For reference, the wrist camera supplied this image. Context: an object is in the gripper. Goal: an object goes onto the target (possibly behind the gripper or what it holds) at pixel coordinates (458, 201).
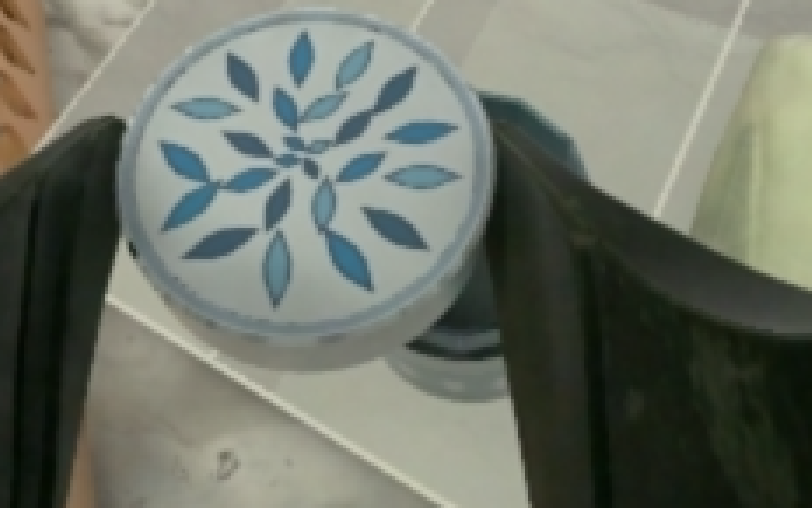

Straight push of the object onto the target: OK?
No. Swing the object's top 6° left, pivoting on its bottom. Move the object 27.7 mm right and 2.6 mm to the far side. Then guide it straight on.
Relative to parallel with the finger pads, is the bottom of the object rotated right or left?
right
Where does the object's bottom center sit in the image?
(312, 195)
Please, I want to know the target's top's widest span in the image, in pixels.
267
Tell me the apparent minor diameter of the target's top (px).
246
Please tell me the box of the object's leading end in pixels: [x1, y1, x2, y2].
[140, 54, 486, 373]
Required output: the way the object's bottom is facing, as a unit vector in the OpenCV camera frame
[0.05, 0.54, 0.84]
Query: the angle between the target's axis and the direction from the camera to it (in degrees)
23
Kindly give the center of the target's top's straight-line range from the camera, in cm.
17.6 cm
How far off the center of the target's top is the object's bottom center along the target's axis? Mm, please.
27.7 mm
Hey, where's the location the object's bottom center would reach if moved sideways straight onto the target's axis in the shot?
(453, 143)
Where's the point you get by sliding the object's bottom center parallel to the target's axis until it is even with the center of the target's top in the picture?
(336, 246)
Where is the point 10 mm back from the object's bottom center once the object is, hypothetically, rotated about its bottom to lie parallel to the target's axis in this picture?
(301, 172)
